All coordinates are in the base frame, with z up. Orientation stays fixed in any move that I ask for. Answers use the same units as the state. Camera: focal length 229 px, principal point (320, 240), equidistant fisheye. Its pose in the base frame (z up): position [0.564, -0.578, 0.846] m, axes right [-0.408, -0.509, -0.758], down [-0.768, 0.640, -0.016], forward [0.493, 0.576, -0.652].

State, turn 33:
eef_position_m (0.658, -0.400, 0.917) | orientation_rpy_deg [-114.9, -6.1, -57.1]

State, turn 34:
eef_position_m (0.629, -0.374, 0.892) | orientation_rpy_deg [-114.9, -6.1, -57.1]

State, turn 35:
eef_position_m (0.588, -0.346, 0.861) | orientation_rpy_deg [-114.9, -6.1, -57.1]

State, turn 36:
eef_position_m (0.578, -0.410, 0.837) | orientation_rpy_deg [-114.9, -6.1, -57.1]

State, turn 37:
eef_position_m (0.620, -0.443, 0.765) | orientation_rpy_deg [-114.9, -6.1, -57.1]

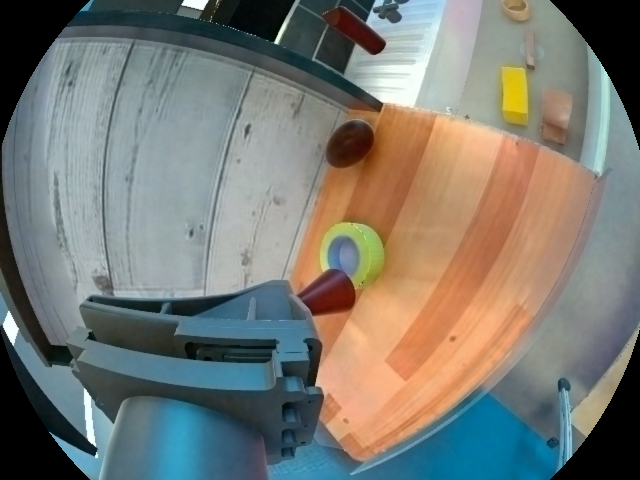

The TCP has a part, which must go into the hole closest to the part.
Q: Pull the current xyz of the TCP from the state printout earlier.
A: (0.620, -0.443, 0.765)

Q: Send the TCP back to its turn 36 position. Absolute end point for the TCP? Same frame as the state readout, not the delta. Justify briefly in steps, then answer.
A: Now at (0.620, -0.443, 0.765)
Move by (-0.042, 0.033, 0.072)
x: 0.620 - 0.042 = 0.578
y: -0.443 + 0.033 = -0.410
z: 0.765 + 0.072 = 0.837
Answer: (0.578, -0.410, 0.837)

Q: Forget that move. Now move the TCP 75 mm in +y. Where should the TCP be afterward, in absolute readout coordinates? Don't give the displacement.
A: (0.620, -0.368, 0.765)
